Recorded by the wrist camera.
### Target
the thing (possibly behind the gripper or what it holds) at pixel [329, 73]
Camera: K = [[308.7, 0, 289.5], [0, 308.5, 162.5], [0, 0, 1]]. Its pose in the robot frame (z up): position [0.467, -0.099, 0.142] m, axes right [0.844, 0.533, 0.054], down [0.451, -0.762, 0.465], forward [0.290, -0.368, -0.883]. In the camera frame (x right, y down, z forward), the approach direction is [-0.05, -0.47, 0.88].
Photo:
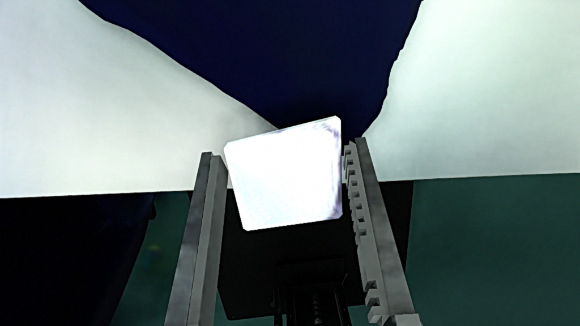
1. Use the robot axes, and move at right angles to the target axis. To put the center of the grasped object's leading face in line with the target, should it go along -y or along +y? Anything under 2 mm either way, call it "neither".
+y

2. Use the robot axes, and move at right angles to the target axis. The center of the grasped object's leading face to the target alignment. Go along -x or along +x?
-x

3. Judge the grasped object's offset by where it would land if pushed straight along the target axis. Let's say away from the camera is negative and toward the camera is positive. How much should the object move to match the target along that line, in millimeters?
+24.1 mm

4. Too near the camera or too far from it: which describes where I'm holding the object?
Too far from it.

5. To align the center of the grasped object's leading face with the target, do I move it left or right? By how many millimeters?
Right, 28.0 mm

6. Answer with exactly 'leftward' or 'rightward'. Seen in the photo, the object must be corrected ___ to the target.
rightward

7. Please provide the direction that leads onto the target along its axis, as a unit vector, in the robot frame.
[0.00, 0.00, -1.00]

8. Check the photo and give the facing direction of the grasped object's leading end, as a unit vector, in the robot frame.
[0.06, 0.01, -1.00]

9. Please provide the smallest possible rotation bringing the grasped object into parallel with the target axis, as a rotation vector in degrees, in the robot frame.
[0, 4, 0]
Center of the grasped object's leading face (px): [287, 175]
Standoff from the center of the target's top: 30.3 mm
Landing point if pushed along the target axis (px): [284, 143]
